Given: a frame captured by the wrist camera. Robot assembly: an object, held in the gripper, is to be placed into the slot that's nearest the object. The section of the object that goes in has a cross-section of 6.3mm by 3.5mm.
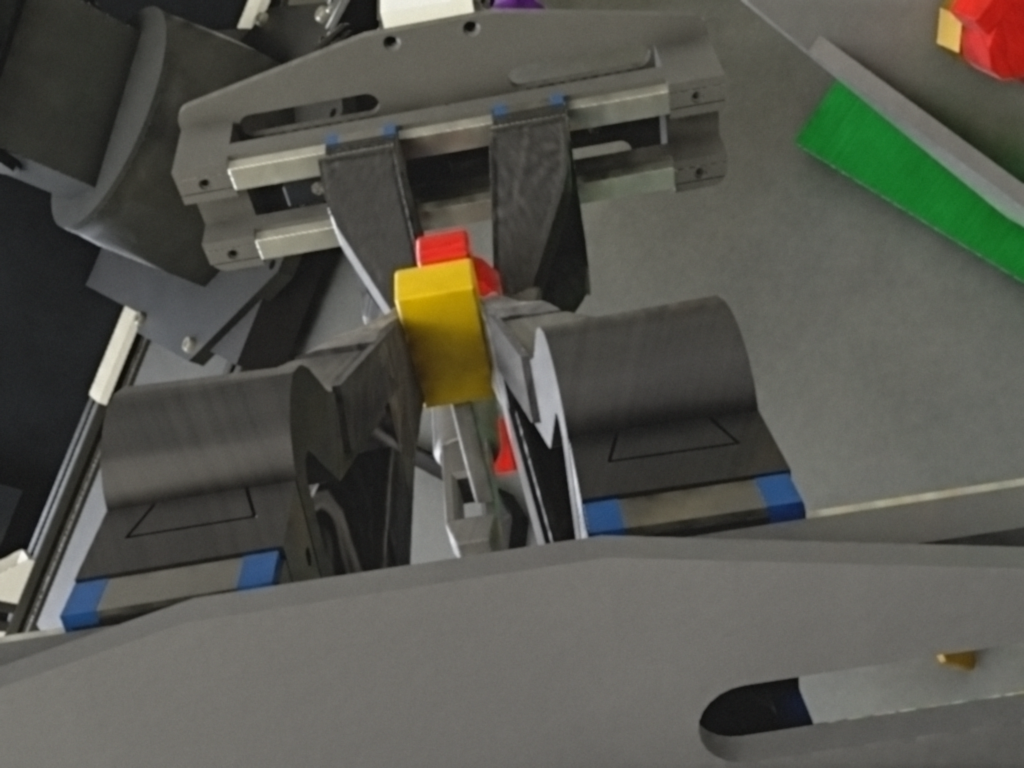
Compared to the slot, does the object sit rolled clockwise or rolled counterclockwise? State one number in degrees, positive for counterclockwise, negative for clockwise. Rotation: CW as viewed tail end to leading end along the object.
0
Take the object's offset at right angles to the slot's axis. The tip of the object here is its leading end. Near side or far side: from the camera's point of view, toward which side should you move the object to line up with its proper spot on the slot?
Far side
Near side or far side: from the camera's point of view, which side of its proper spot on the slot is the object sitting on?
Near side
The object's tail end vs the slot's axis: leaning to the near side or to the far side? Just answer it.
Far side
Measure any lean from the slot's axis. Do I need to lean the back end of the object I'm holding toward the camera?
Yes.
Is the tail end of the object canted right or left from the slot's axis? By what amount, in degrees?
Right, 1°
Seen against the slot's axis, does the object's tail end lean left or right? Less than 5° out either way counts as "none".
none
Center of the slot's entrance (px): (468, 493)
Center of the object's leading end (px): (485, 496)
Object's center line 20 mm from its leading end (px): (466, 413)
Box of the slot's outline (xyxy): [454, 470, 482, 517]
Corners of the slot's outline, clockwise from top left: (454, 474), (479, 470), (482, 513), (457, 517)
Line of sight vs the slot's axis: 42°
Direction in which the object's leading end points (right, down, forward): [0.15, 0.75, 0.65]
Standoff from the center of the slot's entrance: 1 mm
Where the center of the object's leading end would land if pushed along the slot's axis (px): (486, 498)
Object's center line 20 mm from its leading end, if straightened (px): (465, 417)
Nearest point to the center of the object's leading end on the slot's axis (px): (467, 491)
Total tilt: 3°
